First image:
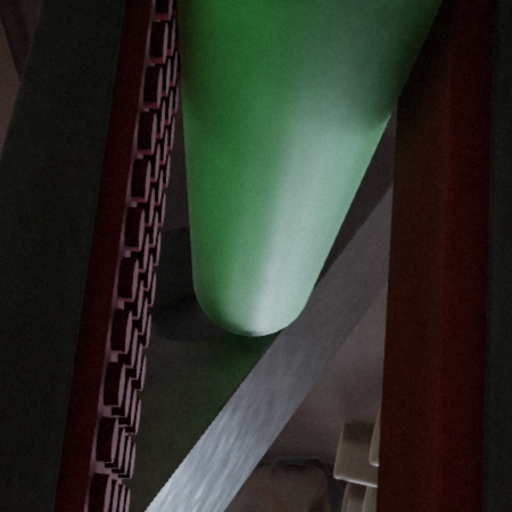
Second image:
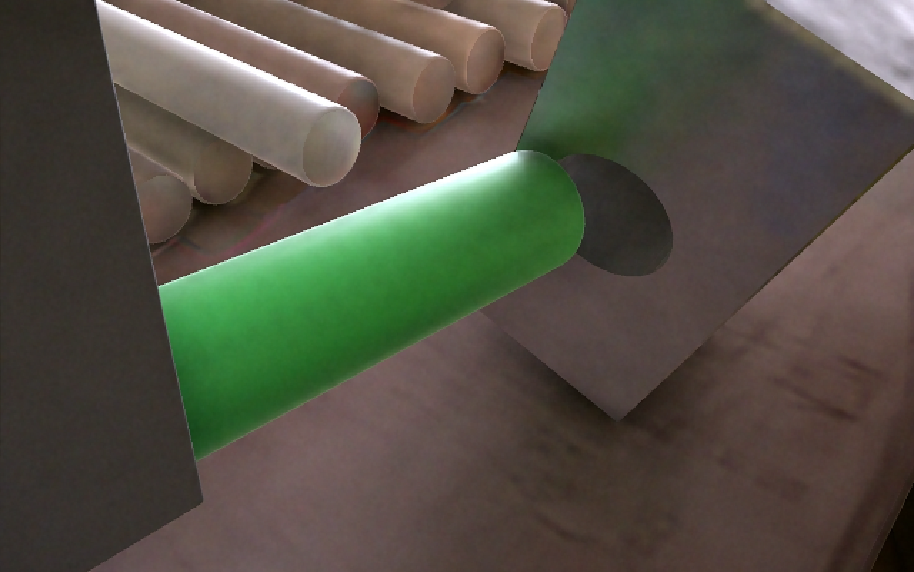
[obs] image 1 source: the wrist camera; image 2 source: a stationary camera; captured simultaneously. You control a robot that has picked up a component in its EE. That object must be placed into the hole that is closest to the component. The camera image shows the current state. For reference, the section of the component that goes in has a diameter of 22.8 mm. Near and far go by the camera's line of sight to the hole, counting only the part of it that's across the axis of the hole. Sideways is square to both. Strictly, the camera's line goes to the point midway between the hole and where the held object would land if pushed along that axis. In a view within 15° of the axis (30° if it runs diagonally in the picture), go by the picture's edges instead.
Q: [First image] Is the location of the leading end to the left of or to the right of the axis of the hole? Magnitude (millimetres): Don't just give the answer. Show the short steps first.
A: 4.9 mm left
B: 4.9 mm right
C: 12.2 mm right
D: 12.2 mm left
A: Leading end at (252, 280), hole at (189, 282)
Gap along the axis ≈ 3.2 mm
Pushed straight in, it lands at (252, 288)
Its miss has a component of 61.7 px to the right
Scale that way ≈ 5.07 px/mm
Offset = 61.7 / 5.07 = 12.2 mm
So: C
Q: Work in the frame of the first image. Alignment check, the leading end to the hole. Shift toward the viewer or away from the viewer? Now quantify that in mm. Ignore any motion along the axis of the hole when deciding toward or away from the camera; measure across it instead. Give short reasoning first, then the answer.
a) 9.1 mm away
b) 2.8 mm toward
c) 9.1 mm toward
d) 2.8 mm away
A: The first image: leading end at (252, 280), hole at (189, 282)
The second image: leading end at (537, 208), hole at (604, 217)
Let g be the gap along the axis, d the offset away from the first image's camera, and s the offset to the right in the first image
s ≈ 12.2 mm
In the first image it looks -1.2 mm out along the axis: 0.55 g + 0.84 d - 0.05 s = -1.2
In the second image it looks 6.8 mm out along the axis: 0.77 g + 0.45 d + 0.46 s = 6.8
Solving: g = 3.2 mm, d = -2.8 mm
So: d
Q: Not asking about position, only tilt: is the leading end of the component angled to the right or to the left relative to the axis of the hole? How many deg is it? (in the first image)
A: 2° left
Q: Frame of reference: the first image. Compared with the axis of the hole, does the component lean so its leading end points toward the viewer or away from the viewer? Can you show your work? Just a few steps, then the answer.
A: If it were straight, the component would be seen about 33° from end-on
It's seen about 16° from end-on
Its tail end leans 33 - 16 = 17° toward the viewer, so its leading end points away from the viewer
So: Away
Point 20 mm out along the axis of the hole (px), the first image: (181, 221)
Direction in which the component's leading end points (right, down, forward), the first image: [-0.05, 0.22, 0.97]
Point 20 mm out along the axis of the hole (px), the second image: (542, 286)
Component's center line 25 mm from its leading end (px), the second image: (441, 252)
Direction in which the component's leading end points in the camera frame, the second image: [0.71, -0.35, 0.61]
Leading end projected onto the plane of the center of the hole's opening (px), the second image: (547, 198)
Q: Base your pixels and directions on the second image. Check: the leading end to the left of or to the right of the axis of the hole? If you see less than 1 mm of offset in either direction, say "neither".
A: Left
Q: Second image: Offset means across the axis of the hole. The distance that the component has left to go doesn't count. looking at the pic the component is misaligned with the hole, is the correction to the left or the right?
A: to the right
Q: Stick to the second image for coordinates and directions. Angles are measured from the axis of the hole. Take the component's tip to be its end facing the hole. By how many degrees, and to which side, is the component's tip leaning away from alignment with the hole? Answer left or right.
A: 14 degrees, right
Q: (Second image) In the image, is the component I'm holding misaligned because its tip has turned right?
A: Yes
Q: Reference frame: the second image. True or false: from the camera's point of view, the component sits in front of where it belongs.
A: False
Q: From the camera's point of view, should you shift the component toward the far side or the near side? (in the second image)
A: The near side
